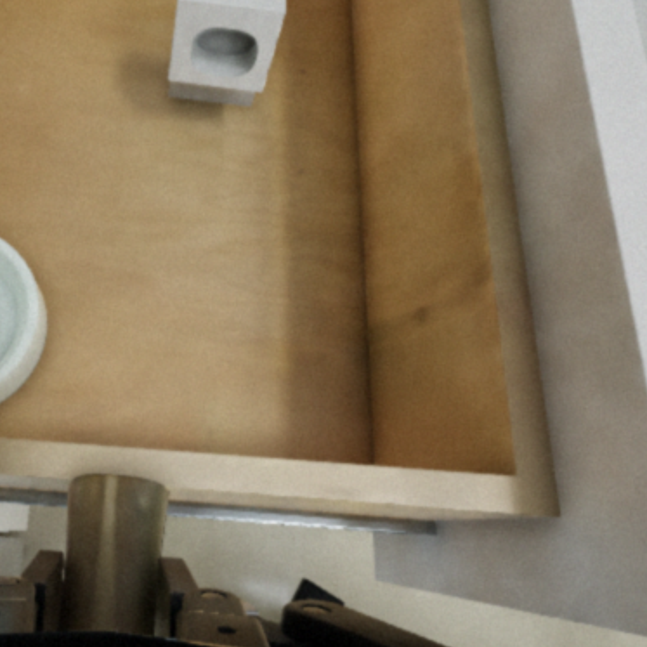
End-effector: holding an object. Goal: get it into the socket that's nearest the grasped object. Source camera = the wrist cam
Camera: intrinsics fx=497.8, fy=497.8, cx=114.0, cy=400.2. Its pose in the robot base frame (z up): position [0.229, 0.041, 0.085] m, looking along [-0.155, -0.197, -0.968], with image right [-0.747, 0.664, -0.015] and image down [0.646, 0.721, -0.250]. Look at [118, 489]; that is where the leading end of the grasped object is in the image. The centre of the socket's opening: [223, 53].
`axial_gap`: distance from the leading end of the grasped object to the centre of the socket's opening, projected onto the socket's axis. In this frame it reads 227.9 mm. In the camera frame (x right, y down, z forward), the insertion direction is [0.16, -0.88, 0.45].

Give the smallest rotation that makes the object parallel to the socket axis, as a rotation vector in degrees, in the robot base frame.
[-8, 11, -4]

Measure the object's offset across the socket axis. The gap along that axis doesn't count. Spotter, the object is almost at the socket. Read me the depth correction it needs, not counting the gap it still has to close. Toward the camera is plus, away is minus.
+14 mm

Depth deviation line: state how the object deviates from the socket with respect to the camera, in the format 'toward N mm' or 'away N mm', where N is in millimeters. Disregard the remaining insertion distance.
away 14 mm

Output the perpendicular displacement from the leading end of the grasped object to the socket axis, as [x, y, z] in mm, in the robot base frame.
[-12.6, 10.4, 14.3]

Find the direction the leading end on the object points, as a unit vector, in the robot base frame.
[-0.65, -0.62, -0.44]

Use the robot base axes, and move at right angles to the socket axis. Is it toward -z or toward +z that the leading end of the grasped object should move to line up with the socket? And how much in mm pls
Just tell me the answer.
+z, 14 mm

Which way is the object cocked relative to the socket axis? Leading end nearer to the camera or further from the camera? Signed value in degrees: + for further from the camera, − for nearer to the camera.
13

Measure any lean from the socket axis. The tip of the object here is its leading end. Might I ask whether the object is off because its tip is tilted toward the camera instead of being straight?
No
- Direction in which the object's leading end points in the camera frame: [0.09, -0.76, 0.65]
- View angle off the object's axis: 60°
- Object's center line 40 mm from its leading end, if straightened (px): [96, 622]
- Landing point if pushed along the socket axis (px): [187, 79]
